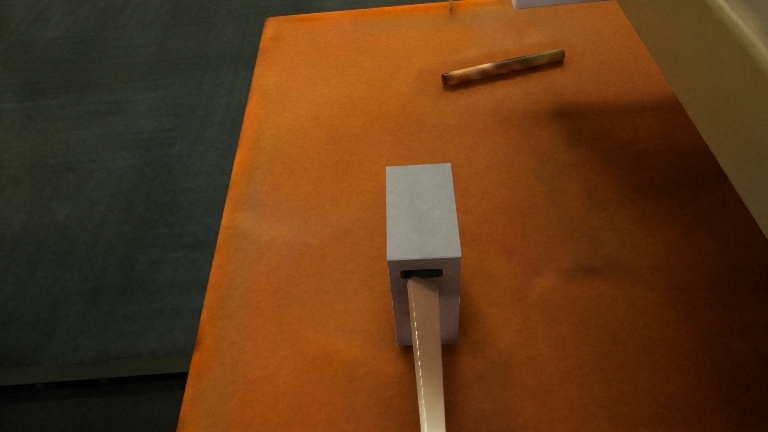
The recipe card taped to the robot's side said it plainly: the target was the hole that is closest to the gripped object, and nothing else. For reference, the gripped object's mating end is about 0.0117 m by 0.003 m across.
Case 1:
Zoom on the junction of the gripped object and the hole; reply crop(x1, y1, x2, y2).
crop(360, 240, 520, 400)
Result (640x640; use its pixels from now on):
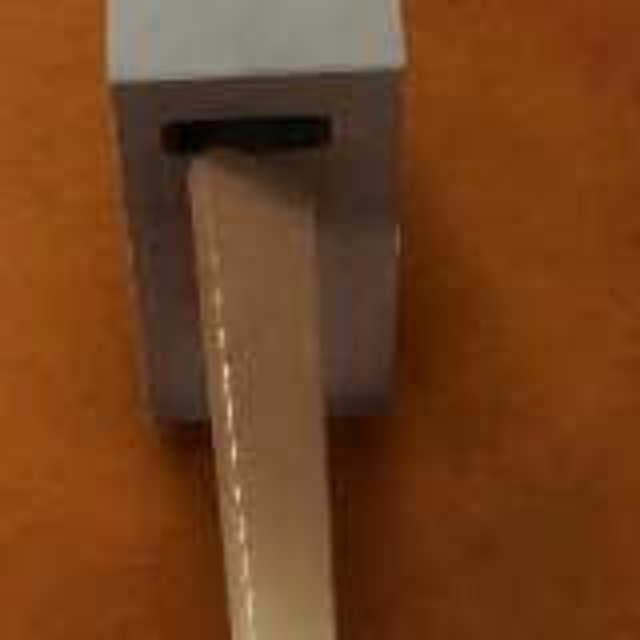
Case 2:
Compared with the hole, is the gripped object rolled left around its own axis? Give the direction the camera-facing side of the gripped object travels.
No
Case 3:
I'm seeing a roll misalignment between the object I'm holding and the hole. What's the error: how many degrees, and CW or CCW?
28° CW
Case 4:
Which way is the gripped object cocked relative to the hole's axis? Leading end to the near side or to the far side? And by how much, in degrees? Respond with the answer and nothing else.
Far side, 12 degrees
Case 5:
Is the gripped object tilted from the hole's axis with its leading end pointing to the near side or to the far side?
Far side
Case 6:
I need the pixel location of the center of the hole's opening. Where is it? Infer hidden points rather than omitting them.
(246, 134)
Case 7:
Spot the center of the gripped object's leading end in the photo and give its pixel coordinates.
(249, 165)
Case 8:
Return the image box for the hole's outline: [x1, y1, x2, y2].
[173, 117, 317, 152]
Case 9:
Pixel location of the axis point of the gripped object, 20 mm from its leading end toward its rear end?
(261, 329)
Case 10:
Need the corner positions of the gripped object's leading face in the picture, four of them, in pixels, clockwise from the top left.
(203, 136), (309, 171), (294, 193), (189, 158)
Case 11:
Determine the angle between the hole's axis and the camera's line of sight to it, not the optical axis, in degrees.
55 degrees
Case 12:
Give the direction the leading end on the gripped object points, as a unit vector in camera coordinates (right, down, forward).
[0.00, -0.60, 0.80]
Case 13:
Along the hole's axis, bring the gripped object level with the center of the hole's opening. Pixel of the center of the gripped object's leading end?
(248, 136)
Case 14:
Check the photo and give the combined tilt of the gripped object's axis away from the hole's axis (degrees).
12 degrees
